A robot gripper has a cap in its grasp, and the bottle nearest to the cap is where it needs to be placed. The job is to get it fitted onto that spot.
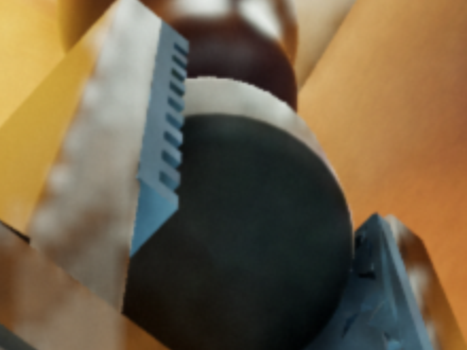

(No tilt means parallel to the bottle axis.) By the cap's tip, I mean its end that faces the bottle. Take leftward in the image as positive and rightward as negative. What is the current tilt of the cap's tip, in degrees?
-3°
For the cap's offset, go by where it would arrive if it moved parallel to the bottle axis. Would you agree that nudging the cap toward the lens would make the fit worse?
No
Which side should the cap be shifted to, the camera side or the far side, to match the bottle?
The camera side, 1 mm.
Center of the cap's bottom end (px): [202, 202]
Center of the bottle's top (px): [218, 111]
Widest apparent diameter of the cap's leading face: 264 px
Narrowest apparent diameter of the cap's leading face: 243 px
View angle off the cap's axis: 24°
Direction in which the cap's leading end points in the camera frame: [-0.13, -0.20, 0.97]
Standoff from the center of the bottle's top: 27 mm
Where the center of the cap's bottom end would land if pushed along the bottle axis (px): [180, 131]
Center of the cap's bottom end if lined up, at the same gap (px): [248, 178]
